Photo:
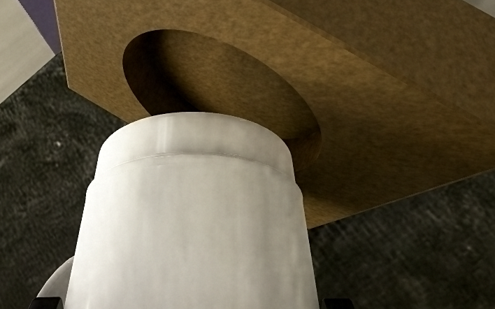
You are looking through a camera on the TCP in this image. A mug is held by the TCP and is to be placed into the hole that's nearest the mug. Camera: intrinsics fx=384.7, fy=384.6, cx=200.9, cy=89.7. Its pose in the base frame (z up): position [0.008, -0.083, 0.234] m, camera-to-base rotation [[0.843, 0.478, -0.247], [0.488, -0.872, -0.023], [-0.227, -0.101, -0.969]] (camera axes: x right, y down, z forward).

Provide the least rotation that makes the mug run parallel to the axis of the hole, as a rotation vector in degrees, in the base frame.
[5, -13, -22]
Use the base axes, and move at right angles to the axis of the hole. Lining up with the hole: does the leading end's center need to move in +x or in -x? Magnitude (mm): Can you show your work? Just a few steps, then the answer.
Move right ≈ -2.9 mm, along [0.98, 0.00, -0.18]
Move away from the camera ≈ -11.2 mm, along [-0.15, -0.53, -0.84]
x: -2.9 × 0.98 + -11.2 × -0.15 = -1.2 mm
=> 1.2 mm -x
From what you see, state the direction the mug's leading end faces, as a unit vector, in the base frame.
[-0.52, 0.68, -0.52]
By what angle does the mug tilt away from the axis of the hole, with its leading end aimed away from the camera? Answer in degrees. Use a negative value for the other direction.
+10
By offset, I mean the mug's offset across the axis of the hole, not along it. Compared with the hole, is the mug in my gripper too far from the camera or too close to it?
It's too far from the camera.
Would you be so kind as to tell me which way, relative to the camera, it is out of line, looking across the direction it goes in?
Away from the camera
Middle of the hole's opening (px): (214, 112)
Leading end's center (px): (195, 162)
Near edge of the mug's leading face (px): (217, 110)
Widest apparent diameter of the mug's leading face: 190 px
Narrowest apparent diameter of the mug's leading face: 89 px
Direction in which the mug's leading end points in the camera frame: [0.01, -0.79, 0.61]
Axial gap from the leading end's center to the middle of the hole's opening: 15.3 mm
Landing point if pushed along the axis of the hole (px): (214, 128)
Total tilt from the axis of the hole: 26 deg
